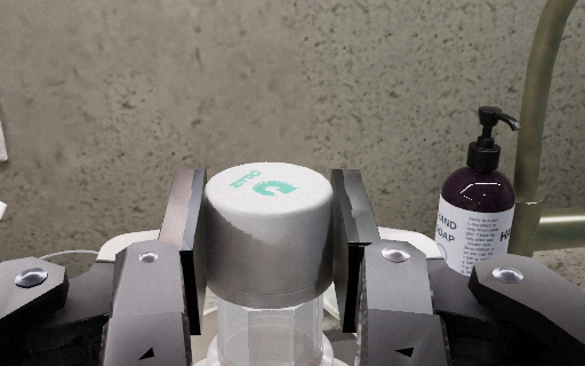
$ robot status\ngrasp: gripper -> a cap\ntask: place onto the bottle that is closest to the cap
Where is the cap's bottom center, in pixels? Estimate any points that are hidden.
(268, 270)
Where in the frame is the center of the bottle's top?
(270, 279)
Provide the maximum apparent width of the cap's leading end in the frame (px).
132
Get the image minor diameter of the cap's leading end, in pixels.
73
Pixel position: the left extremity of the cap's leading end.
(202, 271)
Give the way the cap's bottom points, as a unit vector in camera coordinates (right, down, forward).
[-0.01, 0.91, 0.42]
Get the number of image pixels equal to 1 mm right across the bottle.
4.1
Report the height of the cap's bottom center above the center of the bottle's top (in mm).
1
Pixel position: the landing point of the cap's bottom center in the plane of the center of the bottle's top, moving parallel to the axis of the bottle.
(269, 274)
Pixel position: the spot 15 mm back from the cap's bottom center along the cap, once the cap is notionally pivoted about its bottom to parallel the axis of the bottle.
(268, 216)
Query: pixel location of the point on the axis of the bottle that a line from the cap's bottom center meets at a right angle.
(270, 275)
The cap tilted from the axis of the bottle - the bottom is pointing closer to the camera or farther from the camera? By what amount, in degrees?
1° farther
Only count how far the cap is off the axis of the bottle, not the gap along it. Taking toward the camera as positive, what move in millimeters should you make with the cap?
2 mm
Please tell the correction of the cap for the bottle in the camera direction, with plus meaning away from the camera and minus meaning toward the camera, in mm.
-2 mm
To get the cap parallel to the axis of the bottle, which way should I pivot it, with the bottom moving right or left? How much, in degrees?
0°
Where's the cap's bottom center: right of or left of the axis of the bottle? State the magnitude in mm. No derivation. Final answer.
0 mm
